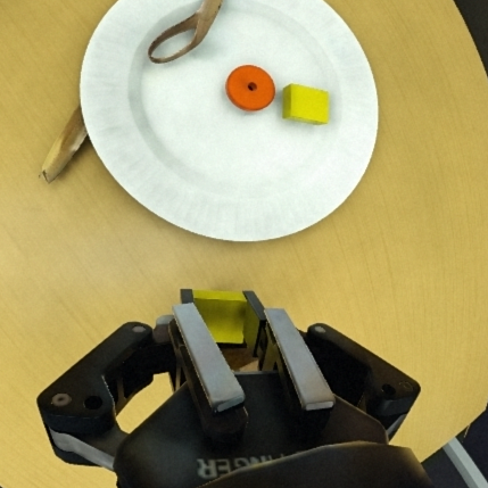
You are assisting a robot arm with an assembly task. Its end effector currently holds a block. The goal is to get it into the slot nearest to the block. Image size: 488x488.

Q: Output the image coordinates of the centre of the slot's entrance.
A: [225, 342]
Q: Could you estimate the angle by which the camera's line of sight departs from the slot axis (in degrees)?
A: 57.4°
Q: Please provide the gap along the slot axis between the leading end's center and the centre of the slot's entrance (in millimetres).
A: 5 mm
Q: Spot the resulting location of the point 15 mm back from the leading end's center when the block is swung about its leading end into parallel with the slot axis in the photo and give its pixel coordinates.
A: [217, 314]
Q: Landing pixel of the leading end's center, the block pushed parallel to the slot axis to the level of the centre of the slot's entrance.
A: [214, 344]
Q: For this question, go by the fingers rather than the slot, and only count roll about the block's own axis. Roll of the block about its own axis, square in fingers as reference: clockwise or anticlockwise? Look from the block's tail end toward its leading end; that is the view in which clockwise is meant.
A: clockwise
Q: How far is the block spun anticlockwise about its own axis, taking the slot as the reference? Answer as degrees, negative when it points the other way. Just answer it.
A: -6.1
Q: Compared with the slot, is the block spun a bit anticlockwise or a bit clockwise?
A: clockwise
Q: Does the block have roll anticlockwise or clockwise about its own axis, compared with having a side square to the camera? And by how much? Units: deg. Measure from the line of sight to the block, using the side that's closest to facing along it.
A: anticlockwise, 5.6°
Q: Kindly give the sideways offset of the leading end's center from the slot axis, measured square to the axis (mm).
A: 8 mm
